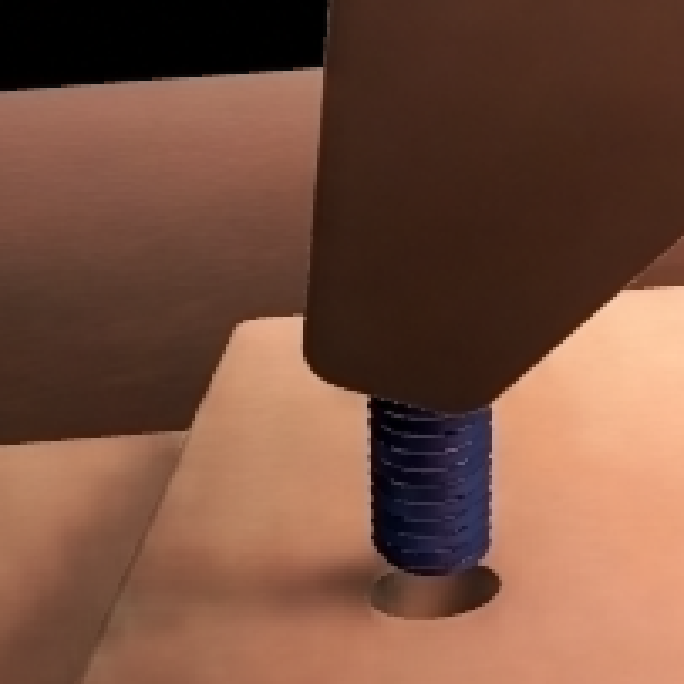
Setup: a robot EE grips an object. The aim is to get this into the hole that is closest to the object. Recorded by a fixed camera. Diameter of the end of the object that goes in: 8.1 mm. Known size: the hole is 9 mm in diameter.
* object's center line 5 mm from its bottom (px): [430, 481]
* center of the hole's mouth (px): [434, 587]
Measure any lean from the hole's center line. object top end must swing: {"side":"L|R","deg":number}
{"side":"L","deg":4}
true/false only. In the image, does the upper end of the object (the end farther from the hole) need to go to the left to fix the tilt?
true
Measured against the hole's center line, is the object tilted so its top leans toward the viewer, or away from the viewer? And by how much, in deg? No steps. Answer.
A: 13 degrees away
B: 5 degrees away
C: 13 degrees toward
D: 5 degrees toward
C
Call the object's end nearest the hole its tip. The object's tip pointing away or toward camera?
away
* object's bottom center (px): [431, 542]
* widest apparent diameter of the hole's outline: 131 px
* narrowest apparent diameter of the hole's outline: 55 px
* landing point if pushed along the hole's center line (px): [435, 587]
